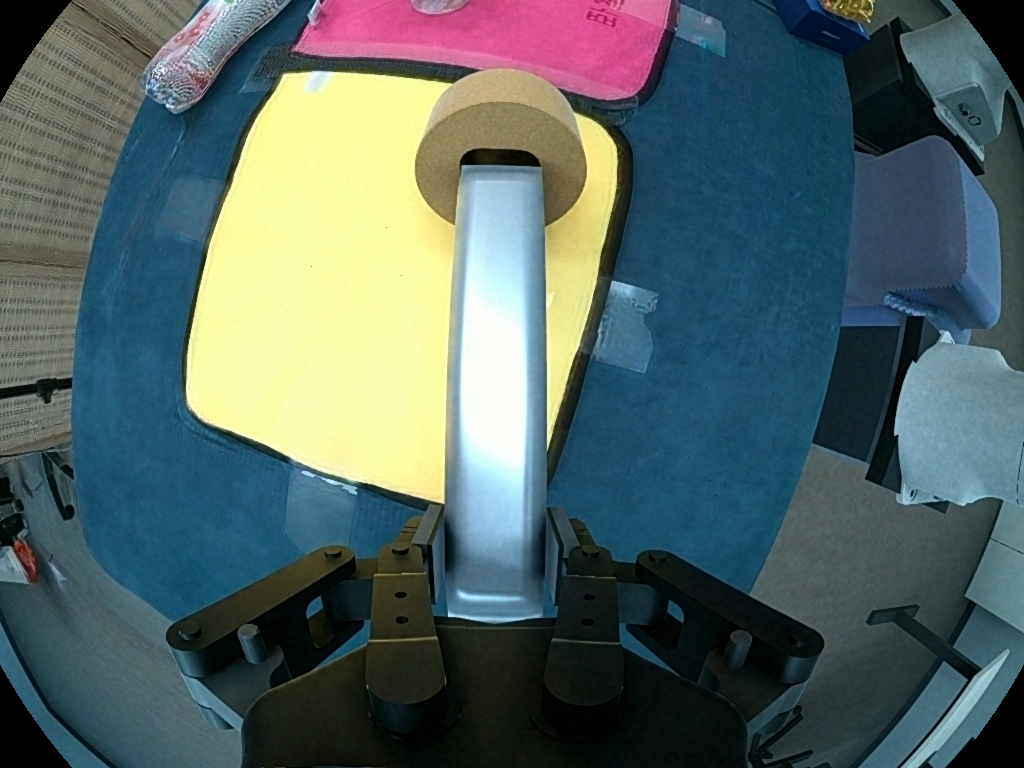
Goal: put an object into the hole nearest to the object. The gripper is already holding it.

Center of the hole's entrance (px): (500, 176)
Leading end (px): (502, 165)
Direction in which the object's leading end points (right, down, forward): [0.01, -0.99, 0.14]
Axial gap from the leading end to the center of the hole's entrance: 2 mm
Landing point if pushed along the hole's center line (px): (502, 163)

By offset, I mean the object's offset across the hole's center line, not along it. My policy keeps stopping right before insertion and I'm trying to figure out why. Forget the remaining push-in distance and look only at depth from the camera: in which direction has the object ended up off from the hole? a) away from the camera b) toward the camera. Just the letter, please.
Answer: b

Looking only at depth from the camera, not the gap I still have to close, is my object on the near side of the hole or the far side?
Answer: It's on the near side.

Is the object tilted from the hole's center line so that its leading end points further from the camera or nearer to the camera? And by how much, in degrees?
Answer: Nearer, 18 degrees

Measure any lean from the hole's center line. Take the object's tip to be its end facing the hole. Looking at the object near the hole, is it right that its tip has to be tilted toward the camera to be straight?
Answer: No
